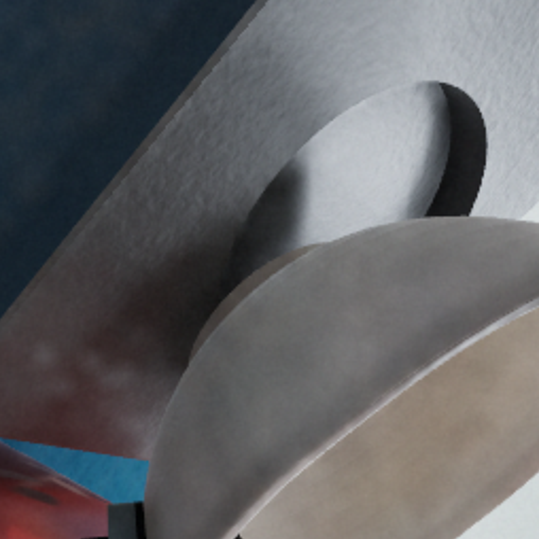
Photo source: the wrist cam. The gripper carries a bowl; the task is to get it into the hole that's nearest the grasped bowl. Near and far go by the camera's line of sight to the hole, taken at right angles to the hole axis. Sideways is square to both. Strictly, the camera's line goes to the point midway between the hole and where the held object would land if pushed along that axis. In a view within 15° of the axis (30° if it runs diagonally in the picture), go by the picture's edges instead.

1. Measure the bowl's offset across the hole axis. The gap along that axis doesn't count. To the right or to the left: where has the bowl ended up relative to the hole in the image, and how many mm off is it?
To the left, 29 mm
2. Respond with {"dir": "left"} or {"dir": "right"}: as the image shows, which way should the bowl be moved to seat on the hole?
{"dir": "right"}
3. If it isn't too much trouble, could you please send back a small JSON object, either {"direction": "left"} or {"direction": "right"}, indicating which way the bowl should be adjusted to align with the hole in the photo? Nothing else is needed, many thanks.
{"direction": "right"}
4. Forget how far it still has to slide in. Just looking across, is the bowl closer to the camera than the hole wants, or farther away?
farther away
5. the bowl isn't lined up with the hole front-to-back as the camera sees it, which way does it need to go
forward, toward the camera
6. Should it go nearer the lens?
Yes
